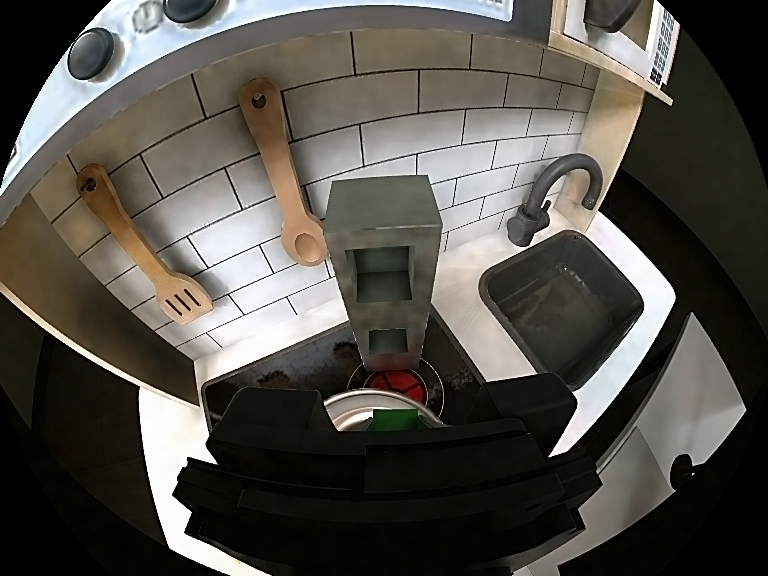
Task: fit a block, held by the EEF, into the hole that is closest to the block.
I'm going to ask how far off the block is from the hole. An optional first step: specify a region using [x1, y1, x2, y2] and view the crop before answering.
[300, 270, 490, 460]
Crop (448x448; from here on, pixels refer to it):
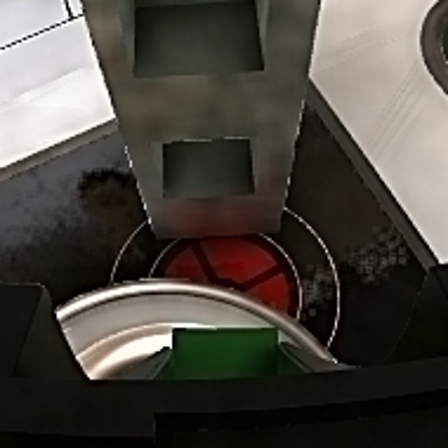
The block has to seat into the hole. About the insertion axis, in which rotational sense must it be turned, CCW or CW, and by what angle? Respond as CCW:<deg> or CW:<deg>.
CCW:8
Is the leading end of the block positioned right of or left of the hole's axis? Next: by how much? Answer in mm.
Right, 0.2 mm
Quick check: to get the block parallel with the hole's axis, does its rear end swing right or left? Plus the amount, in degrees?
Right, 1°
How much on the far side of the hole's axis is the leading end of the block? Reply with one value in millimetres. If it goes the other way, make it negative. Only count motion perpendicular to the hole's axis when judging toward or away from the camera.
-0.1
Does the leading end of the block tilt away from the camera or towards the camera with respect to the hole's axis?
Away
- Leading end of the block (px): (217, 352)
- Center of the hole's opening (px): (207, 170)
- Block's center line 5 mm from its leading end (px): (218, 368)
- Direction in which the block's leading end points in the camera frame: [-0.02, -0.69, 0.72]
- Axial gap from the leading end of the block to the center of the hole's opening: 57.1 mm
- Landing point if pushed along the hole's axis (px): (207, 170)
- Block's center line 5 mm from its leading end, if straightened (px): (218, 369)
